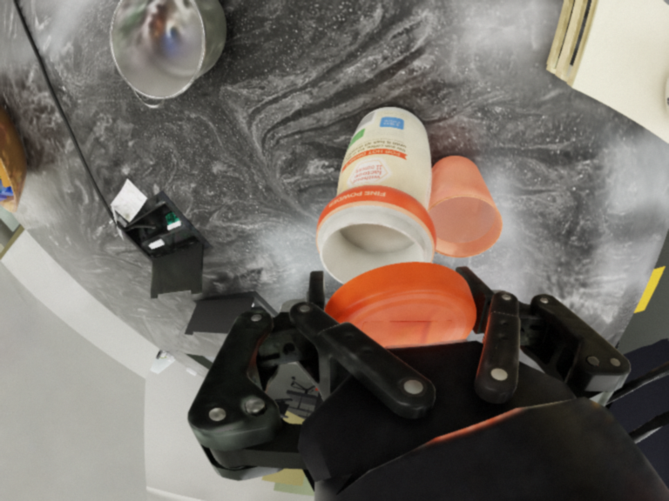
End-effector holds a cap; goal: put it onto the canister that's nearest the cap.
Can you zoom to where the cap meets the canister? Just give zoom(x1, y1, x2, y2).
zoom(240, 100, 560, 420)
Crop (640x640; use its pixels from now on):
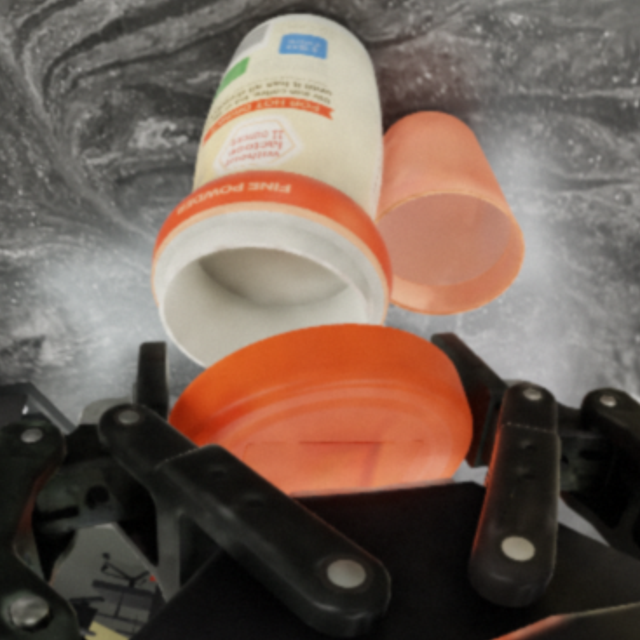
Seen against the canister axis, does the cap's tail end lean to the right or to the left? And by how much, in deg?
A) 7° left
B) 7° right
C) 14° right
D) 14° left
C
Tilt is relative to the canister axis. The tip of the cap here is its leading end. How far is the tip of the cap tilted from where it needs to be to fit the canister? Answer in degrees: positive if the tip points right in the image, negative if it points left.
-14°
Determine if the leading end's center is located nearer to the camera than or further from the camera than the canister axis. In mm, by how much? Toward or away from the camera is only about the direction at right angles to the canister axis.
Nearer, 7.2 mm
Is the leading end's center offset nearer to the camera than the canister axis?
Yes
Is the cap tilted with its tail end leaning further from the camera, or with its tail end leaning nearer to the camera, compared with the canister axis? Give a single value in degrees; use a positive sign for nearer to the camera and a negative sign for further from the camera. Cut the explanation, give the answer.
5
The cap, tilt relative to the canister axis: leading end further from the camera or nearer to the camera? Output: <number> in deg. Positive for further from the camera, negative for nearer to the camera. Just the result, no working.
5
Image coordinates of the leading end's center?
[316, 429]
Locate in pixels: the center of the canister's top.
[263, 324]
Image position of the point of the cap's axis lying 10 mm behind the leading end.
[323, 463]
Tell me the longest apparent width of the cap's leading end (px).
298 px
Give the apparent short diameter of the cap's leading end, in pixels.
173 px
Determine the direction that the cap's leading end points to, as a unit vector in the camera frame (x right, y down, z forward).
[-0.03, -0.67, 0.74]
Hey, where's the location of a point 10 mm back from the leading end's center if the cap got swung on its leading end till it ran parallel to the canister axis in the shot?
[312, 464]
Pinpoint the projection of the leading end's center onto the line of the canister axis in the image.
[242, 433]
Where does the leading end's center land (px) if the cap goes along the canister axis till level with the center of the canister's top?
[328, 316]
